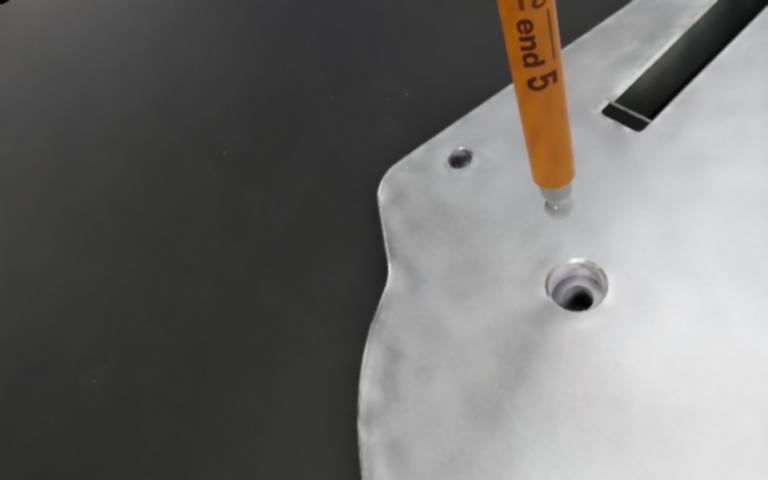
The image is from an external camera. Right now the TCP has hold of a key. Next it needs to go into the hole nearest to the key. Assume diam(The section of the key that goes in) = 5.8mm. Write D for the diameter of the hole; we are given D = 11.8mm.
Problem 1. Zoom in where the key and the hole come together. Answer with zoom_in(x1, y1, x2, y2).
zoom_in(460, 90, 710, 340)
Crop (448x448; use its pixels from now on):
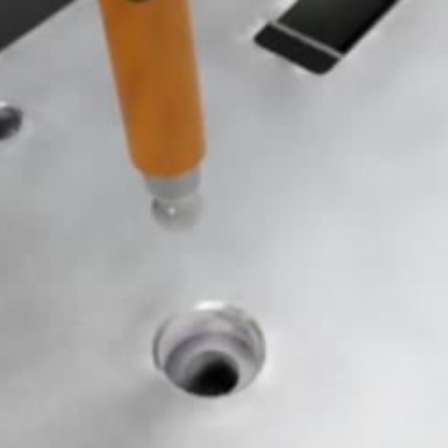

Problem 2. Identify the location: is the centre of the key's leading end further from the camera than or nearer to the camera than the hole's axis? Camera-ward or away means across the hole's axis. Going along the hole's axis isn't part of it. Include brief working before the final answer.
Bottom at (179, 219), hole at (208, 349)
Gap along the axis ≈ 21.0 mm
Pushed straight in, it lands at (193, 314)
Its miss has a component of 35.6 px further from the camera
Scale that way ≈ 7.31 px/mm
Offset = 35.6 / 7.31 = 4.9 mm
Answer: further

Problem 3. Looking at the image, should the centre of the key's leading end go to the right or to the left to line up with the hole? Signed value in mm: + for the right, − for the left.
+1.1

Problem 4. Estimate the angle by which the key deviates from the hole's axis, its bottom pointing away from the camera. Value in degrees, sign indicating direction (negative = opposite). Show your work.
If it were straight, the key would be seen about 34° from end-on
It's seen about 39° from end-on
Its rear end leans 39 - 34 = 5° further from the camera, so its bottom points nearer to the camera
Answer: -5
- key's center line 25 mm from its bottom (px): (151, 50)
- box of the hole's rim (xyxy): [157, 305, 260, 394]
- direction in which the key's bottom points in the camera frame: [0.30, 0.59, 0.75]
